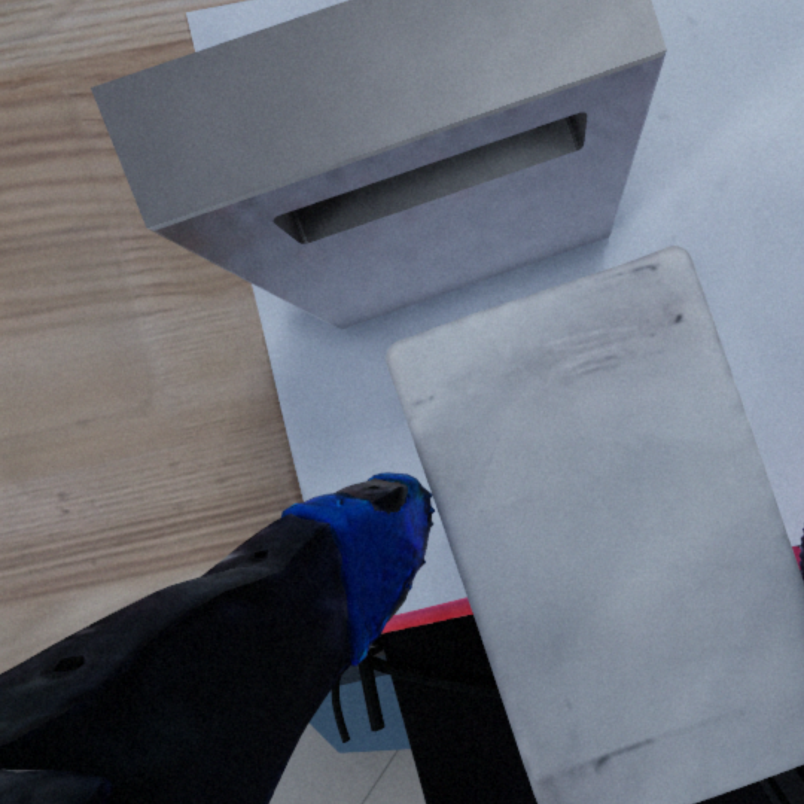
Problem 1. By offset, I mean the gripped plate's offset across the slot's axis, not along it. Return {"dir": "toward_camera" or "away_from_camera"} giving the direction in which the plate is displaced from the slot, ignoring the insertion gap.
{"dir": "toward_camera"}
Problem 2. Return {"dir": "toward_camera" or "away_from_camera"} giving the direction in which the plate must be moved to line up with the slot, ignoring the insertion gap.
{"dir": "away_from_camera"}
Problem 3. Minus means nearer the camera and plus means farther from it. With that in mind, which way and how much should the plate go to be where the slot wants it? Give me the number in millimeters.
+5.3 mm
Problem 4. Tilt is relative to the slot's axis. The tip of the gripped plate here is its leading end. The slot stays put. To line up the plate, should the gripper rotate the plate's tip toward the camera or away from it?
Rotate the tip 5° toward the camera.
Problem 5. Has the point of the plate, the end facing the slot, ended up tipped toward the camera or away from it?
Away from it
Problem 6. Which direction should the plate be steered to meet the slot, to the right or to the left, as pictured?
It should be steered to the left.
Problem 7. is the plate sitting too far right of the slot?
yes
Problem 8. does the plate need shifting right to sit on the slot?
no
